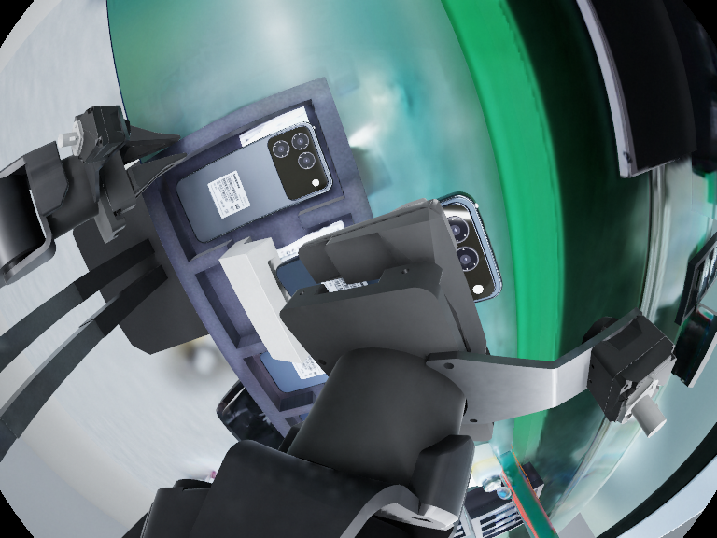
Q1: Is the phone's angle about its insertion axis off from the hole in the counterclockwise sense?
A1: Yes.
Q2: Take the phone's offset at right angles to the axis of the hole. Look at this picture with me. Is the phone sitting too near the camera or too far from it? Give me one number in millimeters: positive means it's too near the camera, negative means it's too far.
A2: +5 mm
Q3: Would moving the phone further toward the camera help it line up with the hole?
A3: No
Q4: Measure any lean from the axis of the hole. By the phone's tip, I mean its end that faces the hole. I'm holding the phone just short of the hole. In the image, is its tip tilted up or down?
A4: Down
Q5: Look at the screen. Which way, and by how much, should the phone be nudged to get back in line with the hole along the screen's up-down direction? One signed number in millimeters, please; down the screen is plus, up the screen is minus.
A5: -5 mm
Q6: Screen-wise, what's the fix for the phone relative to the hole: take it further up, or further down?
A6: Take it further up on the screen.
